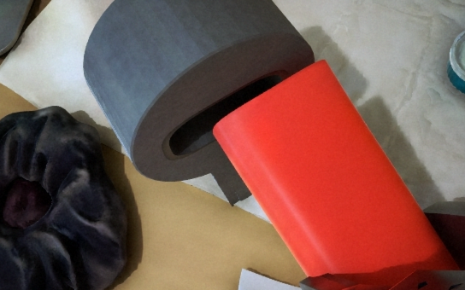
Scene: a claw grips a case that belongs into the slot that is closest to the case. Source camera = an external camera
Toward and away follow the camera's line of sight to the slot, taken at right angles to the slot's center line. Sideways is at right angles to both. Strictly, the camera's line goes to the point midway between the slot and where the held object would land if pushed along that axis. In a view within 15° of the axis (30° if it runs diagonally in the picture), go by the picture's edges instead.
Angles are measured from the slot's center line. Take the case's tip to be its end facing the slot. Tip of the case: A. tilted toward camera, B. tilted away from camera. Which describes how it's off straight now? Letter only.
A
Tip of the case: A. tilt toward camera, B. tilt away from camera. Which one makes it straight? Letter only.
B
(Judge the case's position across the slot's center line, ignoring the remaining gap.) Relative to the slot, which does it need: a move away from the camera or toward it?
away
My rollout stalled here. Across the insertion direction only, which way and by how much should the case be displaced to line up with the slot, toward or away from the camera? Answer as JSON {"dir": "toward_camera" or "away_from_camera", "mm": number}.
{"dir": "away_from_camera", "mm": 2.1}
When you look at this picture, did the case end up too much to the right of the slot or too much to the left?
right
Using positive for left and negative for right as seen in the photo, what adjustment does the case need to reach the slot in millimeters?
+14.4 mm
